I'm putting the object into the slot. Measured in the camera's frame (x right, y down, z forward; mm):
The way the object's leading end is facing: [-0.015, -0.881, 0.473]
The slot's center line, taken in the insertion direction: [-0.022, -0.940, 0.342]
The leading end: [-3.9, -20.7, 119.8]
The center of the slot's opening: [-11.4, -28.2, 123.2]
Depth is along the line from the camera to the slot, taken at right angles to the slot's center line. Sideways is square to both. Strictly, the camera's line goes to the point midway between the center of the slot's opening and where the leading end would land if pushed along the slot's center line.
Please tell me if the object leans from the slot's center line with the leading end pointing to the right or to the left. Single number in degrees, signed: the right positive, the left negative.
0.9
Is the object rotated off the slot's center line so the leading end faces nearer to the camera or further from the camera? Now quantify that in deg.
further, 8.2°
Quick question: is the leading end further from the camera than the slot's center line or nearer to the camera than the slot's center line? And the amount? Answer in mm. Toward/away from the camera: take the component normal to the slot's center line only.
nearer, 1.1 mm
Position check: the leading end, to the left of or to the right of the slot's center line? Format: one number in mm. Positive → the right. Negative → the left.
7.3
